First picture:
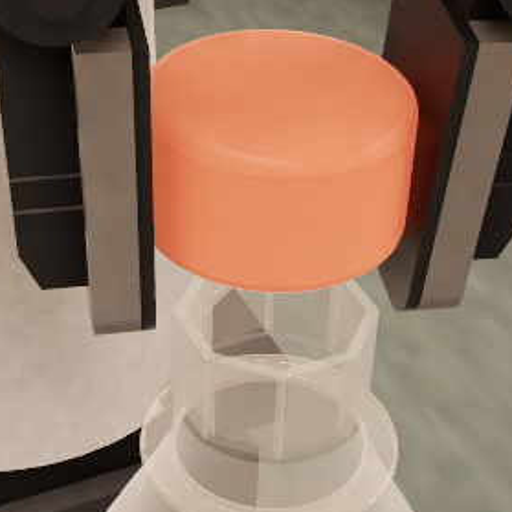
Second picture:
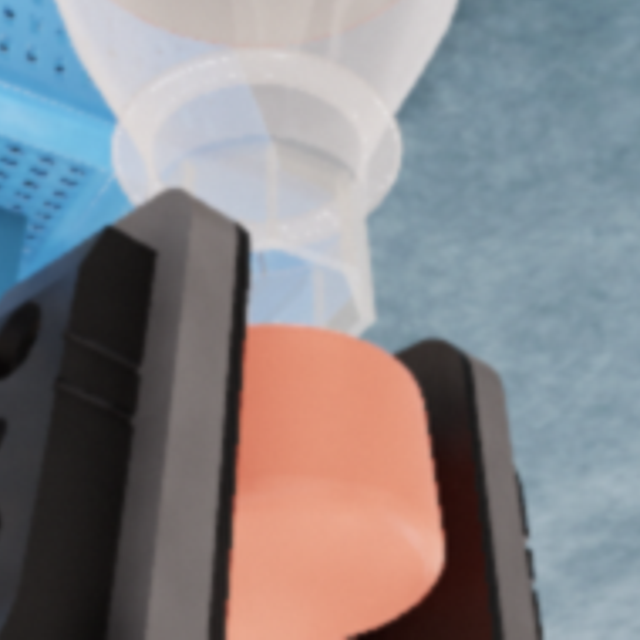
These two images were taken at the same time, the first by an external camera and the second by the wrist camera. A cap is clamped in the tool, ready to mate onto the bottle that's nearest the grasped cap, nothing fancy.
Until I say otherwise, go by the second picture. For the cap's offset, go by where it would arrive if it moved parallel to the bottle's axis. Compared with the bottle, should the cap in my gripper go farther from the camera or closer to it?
It should go farther from the camera.
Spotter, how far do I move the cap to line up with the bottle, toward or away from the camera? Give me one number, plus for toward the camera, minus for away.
-1.6 mm
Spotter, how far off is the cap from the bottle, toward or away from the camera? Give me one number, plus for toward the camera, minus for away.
+1.6 mm
